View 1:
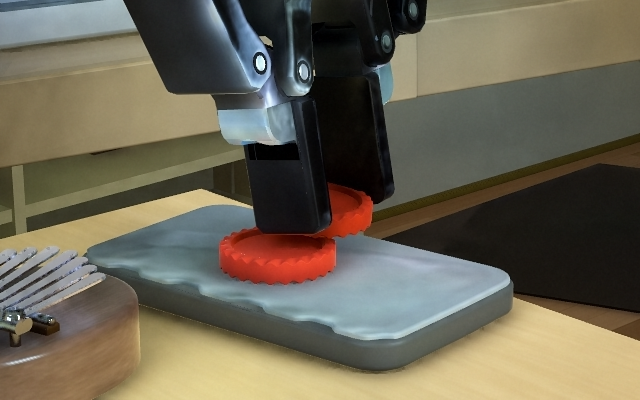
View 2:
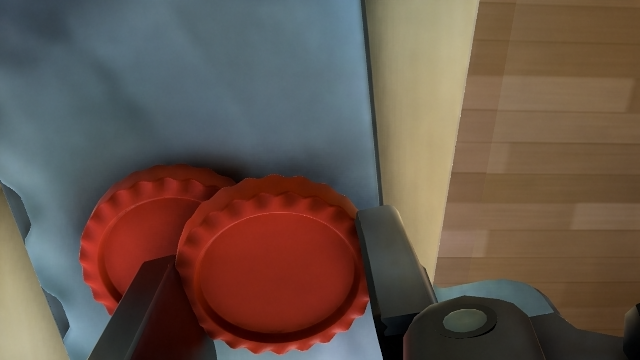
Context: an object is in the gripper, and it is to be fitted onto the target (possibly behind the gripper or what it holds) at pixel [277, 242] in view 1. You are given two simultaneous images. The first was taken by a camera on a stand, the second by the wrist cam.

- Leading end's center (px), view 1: (314, 219)
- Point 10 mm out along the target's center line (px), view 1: (277, 207)
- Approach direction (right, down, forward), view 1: [0.00, 0.95, 0.30]
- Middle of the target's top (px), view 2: (176, 265)
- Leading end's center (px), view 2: (276, 257)
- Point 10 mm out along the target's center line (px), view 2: (168, 302)
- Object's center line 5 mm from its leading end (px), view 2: (277, 276)
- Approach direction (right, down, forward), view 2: [-0.07, -0.44, 0.90]
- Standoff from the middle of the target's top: 2 mm
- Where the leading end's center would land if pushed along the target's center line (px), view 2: (276, 249)
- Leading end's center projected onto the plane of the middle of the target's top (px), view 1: (314, 226)

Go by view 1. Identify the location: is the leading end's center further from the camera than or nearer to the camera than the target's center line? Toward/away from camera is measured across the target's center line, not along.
Further

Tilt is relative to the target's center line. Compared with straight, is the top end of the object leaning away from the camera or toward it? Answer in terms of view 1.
Toward

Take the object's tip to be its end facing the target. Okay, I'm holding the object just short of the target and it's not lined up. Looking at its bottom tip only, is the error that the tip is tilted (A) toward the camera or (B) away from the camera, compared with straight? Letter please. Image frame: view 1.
B

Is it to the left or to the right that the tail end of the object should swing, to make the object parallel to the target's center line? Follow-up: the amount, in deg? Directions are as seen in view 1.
3.9 deg left
